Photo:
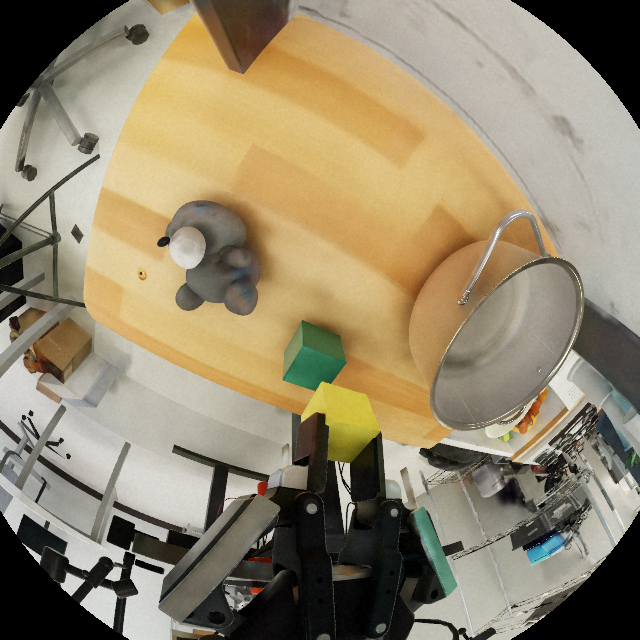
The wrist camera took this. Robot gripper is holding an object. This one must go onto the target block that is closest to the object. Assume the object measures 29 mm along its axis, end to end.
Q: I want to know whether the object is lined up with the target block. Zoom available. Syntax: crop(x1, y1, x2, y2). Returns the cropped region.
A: crop(240, 330, 400, 490)
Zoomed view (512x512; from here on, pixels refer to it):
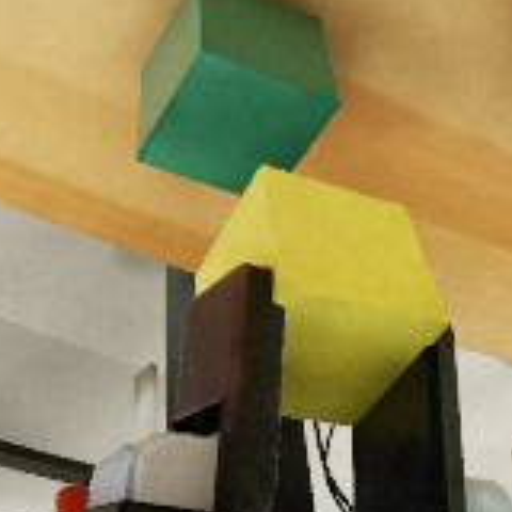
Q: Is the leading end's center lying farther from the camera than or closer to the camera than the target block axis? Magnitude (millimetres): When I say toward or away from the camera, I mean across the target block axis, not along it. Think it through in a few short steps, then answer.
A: Leading end at [298, 243], target block at [237, 134]
Gap along the axis ≈ 17.3 mm
Pushed straight on, it lands at [288, 177]
Its miss has a component of 48.0 px farther from the camera
Scale that way ≈ 3.77 px/mm
Offset = 48.0 / 3.77 = 12.7 mm
Answer: farther, 12.7 mm
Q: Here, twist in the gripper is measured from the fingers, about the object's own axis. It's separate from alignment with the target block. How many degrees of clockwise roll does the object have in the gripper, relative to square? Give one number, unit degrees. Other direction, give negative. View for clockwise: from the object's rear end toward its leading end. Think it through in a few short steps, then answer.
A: Across its leading end, its midline runs from [225, 222] to [366, 260]
Square in the fingers, that would run from [226, 220] to [365, 263]
So it's rolled about 2° counterclockwise
Answer: -2
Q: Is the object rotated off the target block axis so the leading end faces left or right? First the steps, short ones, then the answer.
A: Leading end at [298, 243]
20 mm back along its center line: [316, 324]
If it were straight, that would be at [311, 333]
The difference has a component of 5.0 px right
At about 6.16 px/mm, that's 5.0 / 6.16 = 0.8 mm
Its rear end leans asin(0.8 / 20) = 2° that way, so its leading end points left
Answer: left
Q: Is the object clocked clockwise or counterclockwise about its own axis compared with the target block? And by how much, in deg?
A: counterclockwise, 2°
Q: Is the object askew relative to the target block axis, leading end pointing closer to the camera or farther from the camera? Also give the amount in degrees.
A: farther, 6°
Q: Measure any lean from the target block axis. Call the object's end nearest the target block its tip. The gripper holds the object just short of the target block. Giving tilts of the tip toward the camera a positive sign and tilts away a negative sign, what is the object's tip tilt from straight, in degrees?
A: -6°
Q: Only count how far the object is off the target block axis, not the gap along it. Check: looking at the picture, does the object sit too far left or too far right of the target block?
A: Too far right
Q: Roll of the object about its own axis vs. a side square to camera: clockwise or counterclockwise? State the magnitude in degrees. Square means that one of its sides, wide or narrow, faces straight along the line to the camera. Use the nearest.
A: clockwise, 36°
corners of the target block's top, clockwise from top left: [200, 49], [345, 104], [268, 206], [132, 162]
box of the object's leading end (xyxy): [193, 162, 405, 310]
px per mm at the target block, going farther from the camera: 4.0
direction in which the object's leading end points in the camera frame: [-0.10, -0.40, 0.91]
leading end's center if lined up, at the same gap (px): [242, 201]
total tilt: 7°
